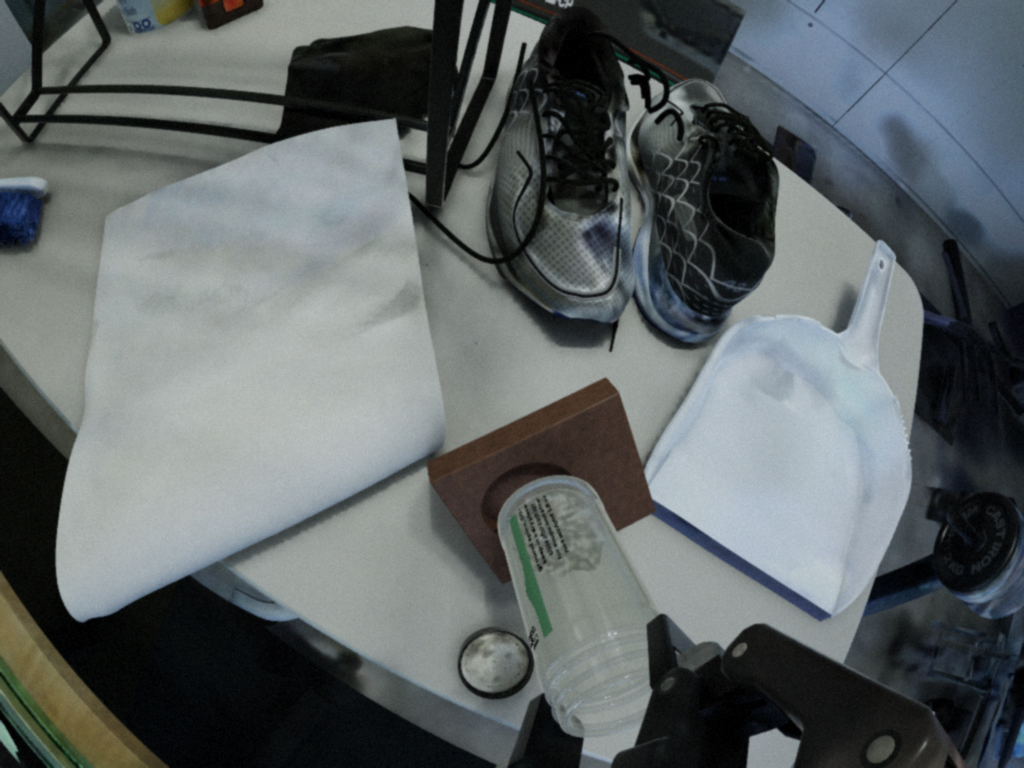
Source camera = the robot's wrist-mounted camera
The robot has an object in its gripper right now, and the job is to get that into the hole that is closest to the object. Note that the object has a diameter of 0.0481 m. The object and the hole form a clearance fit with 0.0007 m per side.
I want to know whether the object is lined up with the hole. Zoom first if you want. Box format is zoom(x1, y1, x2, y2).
zoom(350, 298, 820, 768)
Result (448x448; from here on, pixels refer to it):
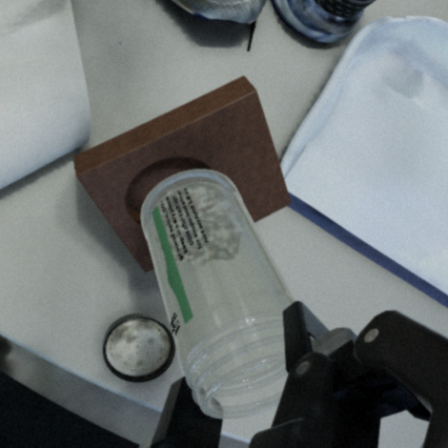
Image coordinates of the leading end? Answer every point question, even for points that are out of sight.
[189, 208]
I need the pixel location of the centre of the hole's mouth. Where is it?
[171, 195]
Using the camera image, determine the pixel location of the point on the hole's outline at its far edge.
[184, 225]
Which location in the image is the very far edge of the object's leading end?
[202, 239]
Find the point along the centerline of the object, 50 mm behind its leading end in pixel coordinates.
[220, 285]
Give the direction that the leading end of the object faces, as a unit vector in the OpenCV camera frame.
[-0.19, -0.42, 0.89]
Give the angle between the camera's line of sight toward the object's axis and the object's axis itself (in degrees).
43°
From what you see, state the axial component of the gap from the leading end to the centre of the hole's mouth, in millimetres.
21.3 mm
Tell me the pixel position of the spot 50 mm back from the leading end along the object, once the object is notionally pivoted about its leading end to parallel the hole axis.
[223, 287]
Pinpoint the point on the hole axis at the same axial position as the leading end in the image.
[182, 222]
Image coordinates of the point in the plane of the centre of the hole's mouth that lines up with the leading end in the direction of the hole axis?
[178, 180]
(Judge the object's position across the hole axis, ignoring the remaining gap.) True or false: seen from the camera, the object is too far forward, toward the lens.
True
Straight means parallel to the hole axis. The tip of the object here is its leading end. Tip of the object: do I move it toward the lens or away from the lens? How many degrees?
Toward the lens, 2°
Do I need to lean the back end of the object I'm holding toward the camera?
No.
